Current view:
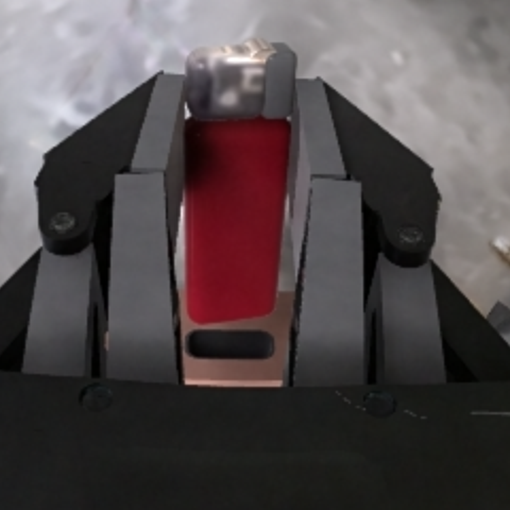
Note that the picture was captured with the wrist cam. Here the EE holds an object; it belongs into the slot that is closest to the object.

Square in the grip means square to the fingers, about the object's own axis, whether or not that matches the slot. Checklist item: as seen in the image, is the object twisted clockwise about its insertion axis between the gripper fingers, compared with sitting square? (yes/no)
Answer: No

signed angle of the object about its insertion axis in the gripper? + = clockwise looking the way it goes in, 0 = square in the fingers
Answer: -13°

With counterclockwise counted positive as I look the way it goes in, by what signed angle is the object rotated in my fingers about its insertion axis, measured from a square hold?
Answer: 13°

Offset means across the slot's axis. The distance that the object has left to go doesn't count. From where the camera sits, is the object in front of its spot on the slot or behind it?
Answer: in front

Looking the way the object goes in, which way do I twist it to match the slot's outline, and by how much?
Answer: Clockwise, 12°
